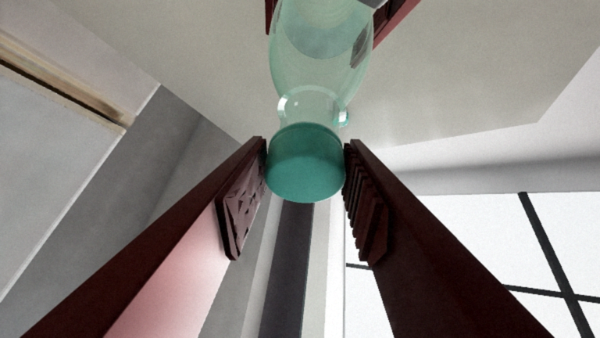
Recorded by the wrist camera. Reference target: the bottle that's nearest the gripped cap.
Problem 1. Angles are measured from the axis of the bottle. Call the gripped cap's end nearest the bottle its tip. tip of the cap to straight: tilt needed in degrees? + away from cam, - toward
-15°
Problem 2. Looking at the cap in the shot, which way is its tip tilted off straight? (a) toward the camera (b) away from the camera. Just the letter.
b
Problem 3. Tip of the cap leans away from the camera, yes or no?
Yes
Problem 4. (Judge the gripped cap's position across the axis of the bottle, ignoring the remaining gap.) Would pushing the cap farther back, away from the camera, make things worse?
Yes
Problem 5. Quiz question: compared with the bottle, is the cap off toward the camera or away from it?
Away from it
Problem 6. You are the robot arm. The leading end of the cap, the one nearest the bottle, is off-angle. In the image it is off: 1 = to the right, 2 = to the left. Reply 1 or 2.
2
